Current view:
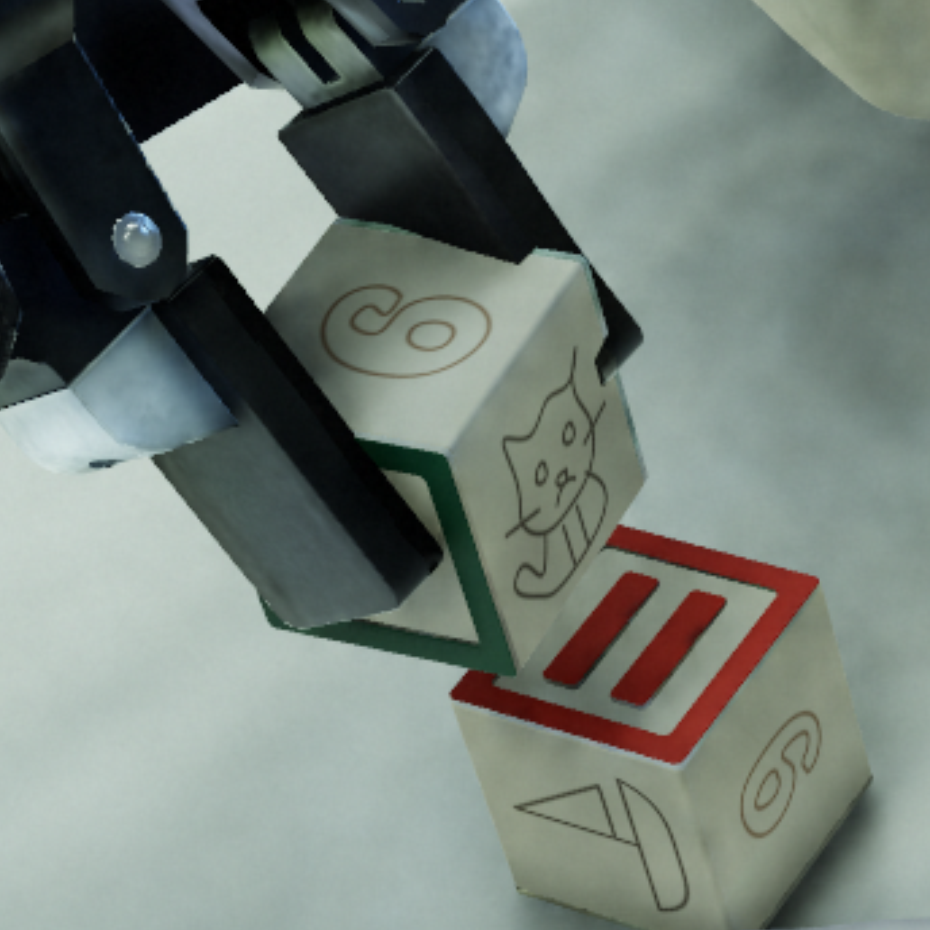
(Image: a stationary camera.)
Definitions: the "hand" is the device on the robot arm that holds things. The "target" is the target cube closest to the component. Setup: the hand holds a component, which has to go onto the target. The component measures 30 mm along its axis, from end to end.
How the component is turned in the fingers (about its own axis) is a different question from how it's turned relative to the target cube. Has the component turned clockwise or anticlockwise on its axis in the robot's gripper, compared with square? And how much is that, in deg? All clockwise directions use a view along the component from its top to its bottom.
9° anticlockwise

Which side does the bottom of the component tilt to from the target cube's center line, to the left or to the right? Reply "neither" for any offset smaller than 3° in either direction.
neither

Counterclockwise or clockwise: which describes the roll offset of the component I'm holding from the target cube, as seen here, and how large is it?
Counterclockwise, 6°.

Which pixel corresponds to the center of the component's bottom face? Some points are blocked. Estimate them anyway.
[460, 553]

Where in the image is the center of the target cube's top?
[633, 635]

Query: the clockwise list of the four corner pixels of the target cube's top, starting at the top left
[590, 513], [823, 574], [679, 765], [443, 695]

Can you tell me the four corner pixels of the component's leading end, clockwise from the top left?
[406, 435], [650, 480], [518, 679], [267, 627]

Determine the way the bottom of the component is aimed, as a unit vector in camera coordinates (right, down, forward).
[0.18, 0.70, 0.69]

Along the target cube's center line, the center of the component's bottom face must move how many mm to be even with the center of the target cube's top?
16 mm

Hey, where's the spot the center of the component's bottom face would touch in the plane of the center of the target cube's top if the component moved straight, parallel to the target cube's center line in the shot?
[498, 662]
